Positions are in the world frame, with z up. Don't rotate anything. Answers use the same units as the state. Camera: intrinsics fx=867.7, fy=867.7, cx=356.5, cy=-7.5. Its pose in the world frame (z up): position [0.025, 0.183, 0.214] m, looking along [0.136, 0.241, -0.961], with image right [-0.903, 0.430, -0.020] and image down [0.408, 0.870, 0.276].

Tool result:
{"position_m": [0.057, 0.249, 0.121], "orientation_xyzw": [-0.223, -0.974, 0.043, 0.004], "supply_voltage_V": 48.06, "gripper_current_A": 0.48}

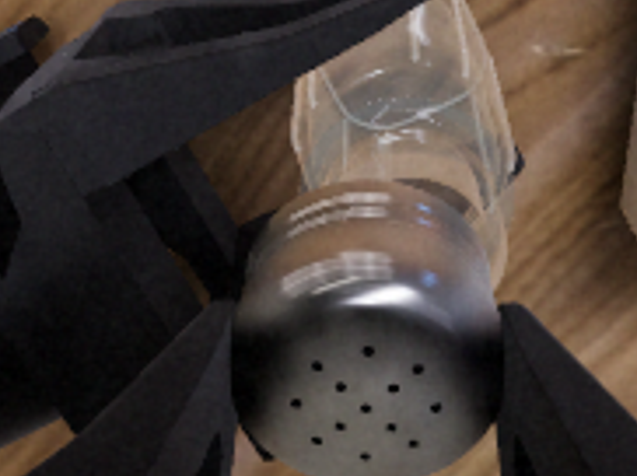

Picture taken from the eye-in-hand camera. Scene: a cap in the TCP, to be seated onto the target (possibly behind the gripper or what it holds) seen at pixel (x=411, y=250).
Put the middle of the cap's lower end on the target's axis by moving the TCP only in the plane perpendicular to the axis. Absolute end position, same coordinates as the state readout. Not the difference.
[0.053, 0.256, 0.121]
